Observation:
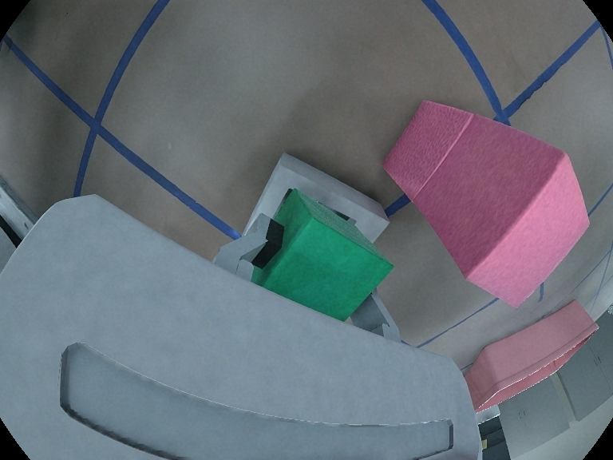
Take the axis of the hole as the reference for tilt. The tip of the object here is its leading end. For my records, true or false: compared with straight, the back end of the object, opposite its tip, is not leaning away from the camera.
True

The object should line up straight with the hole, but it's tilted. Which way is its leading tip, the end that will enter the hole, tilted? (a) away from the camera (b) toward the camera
a

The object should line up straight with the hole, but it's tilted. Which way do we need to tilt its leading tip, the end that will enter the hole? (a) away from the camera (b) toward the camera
b

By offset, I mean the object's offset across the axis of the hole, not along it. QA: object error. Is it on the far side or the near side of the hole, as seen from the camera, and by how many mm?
Near side, 10.1 mm

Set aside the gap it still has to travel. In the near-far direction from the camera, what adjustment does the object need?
Move it farther from the camera.

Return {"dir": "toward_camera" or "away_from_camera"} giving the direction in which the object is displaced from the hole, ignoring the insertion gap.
{"dir": "toward_camera"}

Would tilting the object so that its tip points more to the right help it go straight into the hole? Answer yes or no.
yes

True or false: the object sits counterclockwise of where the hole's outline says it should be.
False.

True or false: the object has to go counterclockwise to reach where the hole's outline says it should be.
True.

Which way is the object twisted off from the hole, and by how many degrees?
Clockwise, 7°
